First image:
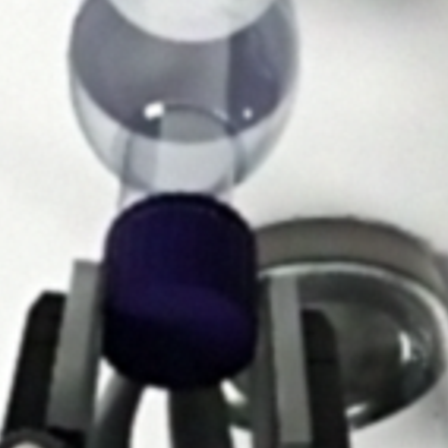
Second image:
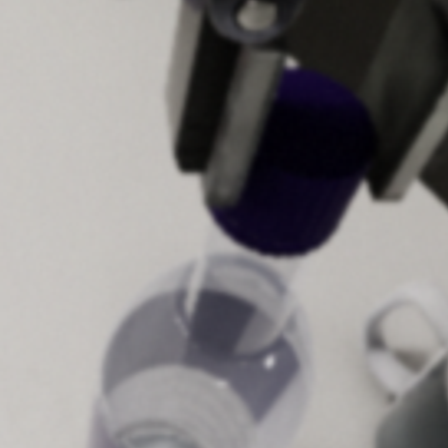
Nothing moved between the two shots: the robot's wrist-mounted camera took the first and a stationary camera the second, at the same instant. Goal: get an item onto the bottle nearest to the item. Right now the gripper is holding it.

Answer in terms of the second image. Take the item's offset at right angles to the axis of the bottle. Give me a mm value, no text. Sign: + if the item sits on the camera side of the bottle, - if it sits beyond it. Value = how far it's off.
-5.5

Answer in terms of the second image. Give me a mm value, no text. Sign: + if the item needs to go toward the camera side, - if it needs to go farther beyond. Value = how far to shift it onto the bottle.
5.5
